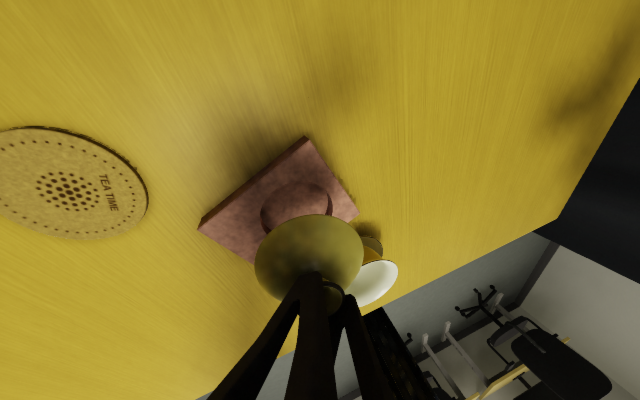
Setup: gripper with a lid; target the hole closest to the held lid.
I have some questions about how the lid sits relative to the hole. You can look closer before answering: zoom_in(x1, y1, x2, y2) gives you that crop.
zoom_in(200, 110, 430, 340)
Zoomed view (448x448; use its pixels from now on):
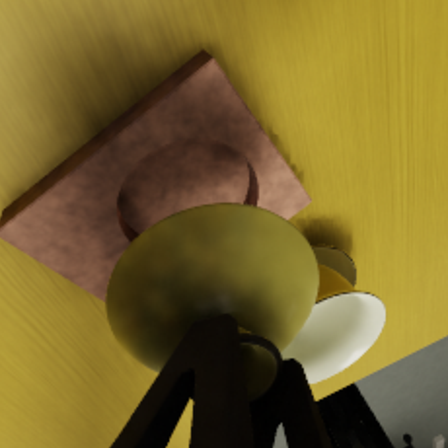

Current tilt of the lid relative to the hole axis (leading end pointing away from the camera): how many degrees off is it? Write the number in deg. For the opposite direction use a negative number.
+8

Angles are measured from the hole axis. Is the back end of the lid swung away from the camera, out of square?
No

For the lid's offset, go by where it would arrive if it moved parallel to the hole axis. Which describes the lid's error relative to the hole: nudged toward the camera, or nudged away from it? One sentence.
It's nudged toward the camera.

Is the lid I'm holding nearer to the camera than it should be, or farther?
It's nearer than it should be.

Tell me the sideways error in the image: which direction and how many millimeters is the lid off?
Left, 3.5 mm

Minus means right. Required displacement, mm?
-3.5 mm

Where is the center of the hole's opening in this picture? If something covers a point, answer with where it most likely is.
x=191, y=205

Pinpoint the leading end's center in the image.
x=217, y=296

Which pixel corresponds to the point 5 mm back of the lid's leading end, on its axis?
x=219, y=306

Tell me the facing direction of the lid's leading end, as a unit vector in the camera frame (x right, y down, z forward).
[-0.19, -0.37, 0.91]

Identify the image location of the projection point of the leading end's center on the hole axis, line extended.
x=233, y=313

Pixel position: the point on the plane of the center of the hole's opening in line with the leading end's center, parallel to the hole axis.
x=179, y=189
